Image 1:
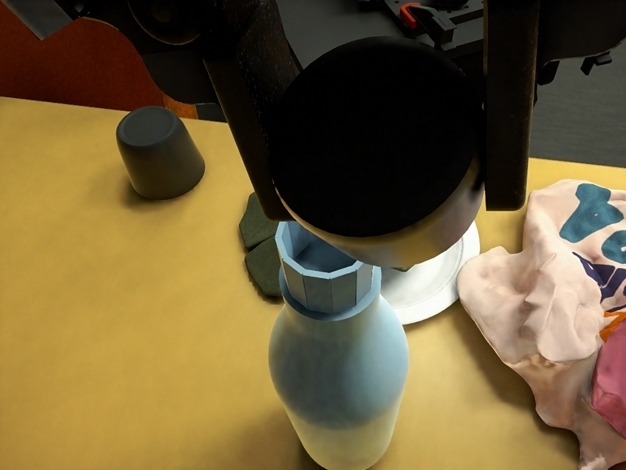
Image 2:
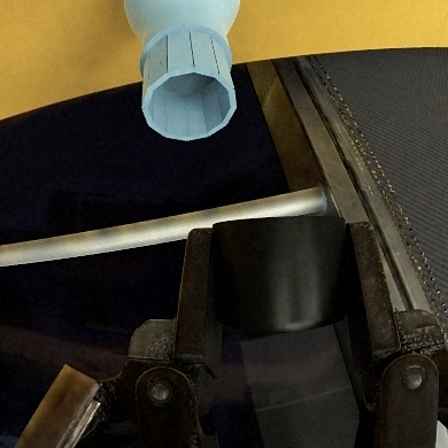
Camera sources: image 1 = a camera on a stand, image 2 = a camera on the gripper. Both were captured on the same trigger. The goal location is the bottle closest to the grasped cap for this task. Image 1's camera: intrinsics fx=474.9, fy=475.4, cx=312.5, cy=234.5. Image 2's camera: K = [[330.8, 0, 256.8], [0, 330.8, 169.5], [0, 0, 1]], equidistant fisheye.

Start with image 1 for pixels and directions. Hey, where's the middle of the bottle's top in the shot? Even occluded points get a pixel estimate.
(325, 233)

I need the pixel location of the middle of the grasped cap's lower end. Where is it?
(393, 183)

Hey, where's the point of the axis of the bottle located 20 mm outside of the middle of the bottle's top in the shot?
(322, 193)

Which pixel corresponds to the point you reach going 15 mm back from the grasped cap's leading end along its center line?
(381, 159)

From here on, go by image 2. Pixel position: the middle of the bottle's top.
(189, 107)

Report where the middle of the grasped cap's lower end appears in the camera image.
(278, 223)

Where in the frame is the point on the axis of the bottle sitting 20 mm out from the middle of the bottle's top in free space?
(195, 151)

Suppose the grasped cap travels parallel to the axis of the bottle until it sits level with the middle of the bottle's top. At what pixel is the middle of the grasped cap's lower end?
(248, 121)

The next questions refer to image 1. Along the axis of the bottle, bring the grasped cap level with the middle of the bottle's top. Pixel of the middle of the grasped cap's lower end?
(383, 275)

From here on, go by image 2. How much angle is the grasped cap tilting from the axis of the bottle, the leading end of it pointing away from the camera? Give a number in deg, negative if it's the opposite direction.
-23

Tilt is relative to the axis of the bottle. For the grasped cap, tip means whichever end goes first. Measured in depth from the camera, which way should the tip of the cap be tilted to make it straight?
Away from the camera

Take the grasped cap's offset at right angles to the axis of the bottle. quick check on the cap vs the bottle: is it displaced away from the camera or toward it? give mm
away from the camera, 12.2 mm

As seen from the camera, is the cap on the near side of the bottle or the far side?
far

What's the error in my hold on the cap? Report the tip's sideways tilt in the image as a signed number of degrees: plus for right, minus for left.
11°

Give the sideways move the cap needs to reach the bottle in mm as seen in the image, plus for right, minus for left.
-18.8 mm

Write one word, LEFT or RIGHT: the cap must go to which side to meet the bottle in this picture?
LEFT
